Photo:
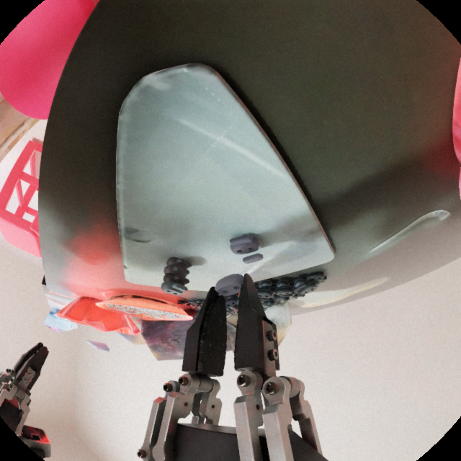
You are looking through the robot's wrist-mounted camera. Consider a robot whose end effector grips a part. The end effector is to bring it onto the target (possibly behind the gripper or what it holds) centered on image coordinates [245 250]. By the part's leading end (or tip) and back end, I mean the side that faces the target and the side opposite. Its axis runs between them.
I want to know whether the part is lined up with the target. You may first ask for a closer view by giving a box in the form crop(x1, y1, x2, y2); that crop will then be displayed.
crop(170, 220, 280, 330)
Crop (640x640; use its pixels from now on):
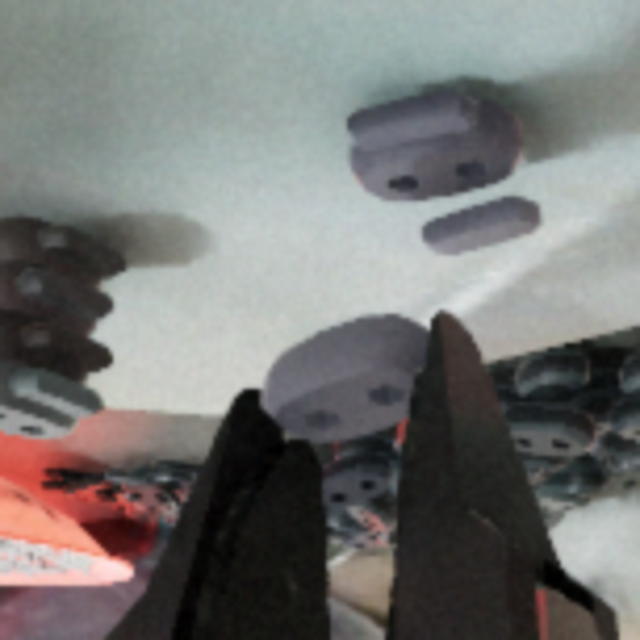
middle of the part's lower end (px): (353, 353)
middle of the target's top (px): (437, 176)
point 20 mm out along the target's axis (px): (445, 329)
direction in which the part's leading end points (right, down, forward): [0.00, -0.69, 0.72]
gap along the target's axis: 23.0 mm
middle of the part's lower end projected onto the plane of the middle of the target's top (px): (351, 173)

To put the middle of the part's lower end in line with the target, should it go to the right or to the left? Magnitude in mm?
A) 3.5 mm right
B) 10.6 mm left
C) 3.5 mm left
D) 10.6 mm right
D

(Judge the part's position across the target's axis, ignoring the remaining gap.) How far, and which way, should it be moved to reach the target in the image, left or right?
10.6 mm right

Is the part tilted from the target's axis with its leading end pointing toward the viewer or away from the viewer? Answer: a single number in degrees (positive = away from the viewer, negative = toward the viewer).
14
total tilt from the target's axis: 14°
